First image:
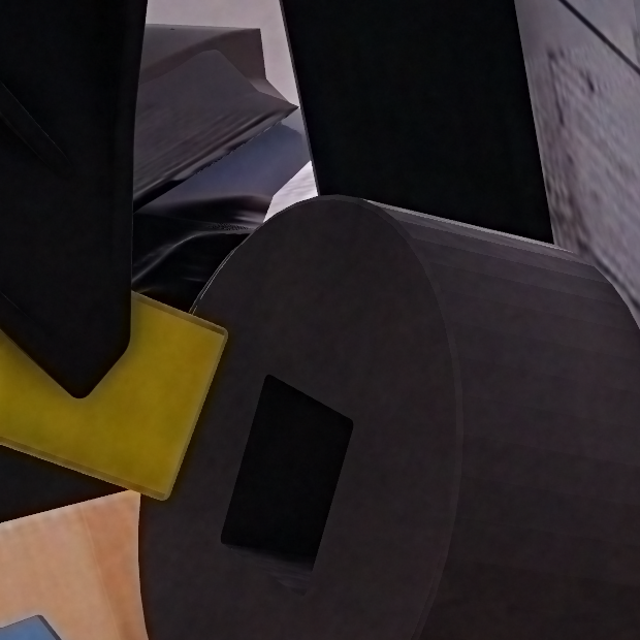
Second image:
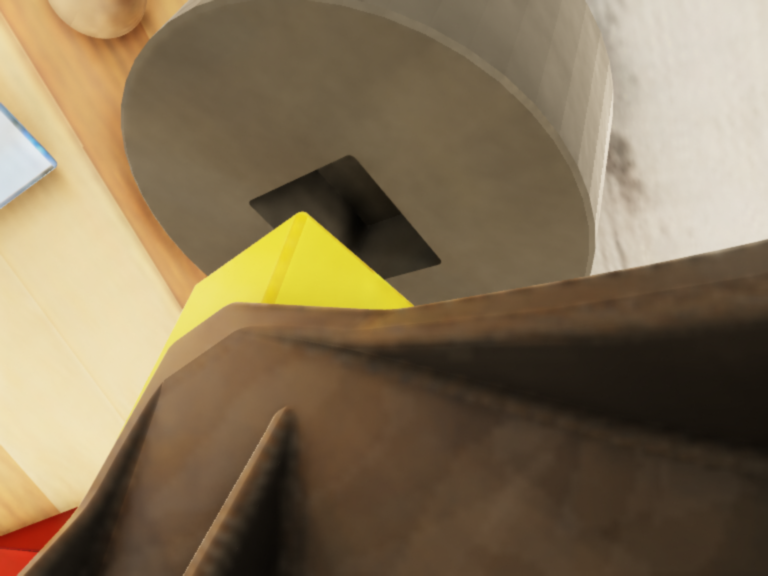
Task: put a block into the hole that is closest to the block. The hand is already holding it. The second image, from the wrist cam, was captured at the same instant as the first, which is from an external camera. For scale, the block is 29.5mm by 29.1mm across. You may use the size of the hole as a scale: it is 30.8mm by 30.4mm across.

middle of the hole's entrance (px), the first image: [285, 483]
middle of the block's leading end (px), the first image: [156, 401]
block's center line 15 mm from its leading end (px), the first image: [81, 373]
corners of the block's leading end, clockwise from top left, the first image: [144, 304], [233, 331], [170, 503], [83, 468]
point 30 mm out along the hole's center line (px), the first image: [129, 458]
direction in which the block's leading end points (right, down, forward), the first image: [0.72, 0.27, 0.63]
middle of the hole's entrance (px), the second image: [343, 232]
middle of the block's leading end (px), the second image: [311, 300]
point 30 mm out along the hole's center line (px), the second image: [287, 351]
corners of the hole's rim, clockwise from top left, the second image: [246, 202], [351, 153], [443, 263], [337, 291]
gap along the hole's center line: 24.7 mm
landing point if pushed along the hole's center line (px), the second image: [358, 201]
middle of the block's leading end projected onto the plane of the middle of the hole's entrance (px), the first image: [283, 424]

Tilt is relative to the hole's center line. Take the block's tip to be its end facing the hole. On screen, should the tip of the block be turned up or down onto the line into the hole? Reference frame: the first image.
up

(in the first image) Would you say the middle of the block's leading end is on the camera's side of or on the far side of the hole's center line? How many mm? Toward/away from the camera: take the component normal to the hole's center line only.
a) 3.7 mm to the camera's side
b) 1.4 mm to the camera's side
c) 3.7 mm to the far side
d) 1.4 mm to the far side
c

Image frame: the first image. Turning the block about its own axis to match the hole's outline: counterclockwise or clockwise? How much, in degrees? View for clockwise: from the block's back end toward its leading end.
6 degrees clockwise

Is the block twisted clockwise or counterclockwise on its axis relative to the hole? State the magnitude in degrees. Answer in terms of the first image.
6 degrees counterclockwise

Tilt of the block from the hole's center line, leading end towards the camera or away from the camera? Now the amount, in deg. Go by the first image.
3 degrees away

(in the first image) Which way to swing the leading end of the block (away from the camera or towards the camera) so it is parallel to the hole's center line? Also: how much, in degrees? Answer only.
3 degrees towards

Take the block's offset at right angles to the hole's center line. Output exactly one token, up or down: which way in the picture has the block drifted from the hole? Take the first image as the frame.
up

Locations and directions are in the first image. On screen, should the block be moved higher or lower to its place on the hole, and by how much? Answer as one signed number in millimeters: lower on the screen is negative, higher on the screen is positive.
-9.8 mm
